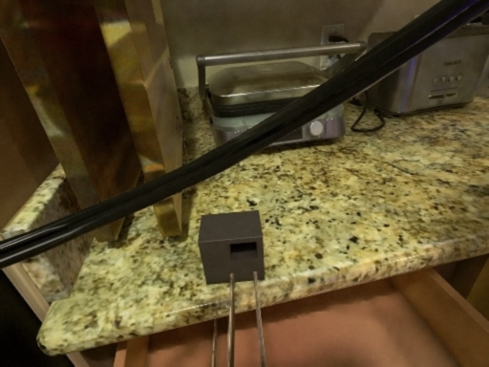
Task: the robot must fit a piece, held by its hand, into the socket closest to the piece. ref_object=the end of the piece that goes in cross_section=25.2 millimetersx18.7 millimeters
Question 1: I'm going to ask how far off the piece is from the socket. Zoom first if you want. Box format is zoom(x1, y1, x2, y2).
zoom(150, 190, 320, 360)
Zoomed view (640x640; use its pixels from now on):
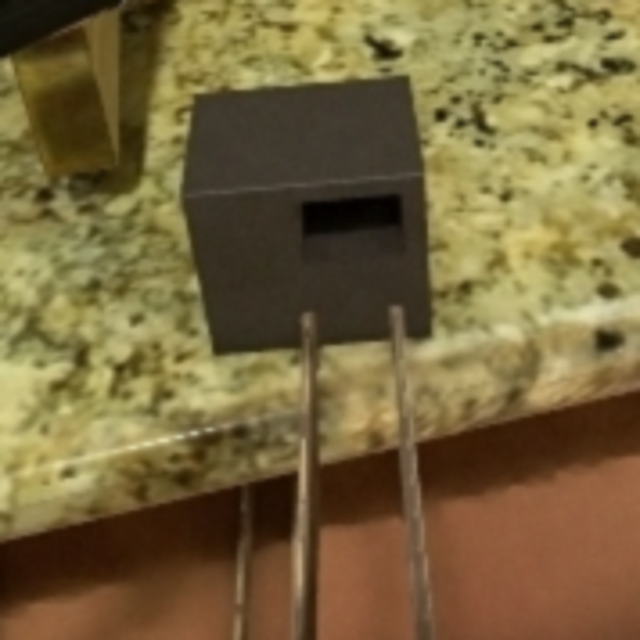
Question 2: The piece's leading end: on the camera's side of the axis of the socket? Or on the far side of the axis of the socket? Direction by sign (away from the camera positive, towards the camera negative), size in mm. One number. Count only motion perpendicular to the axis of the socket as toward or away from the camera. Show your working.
Leading end at (354, 337), socket at (351, 228)
Gap along the axis ≈ 31.0 mm
Pushed straight in, it lands at (348, 246)
Its miss has a component of 17.2 px away from the camera
Scale that way ≈ 2.66 px/mm
Offset = 17.2 / 2.66 = 6.5 mm
Final answer: 6.5
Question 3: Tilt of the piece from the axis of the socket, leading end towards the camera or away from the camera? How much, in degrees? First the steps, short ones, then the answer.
If it were straight, the piece would be seen about 50° from end-on
It's seen about 36° from end-on
Its tail end leans 50 - 36 = 14° towards the camera, so its leading end points away from the camera
Final answer: Away, 14 degrees
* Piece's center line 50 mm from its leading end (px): (359, 491)
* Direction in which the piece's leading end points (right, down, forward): [-0.02, -0.29, 0.96]
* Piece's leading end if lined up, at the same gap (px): (357, 319)
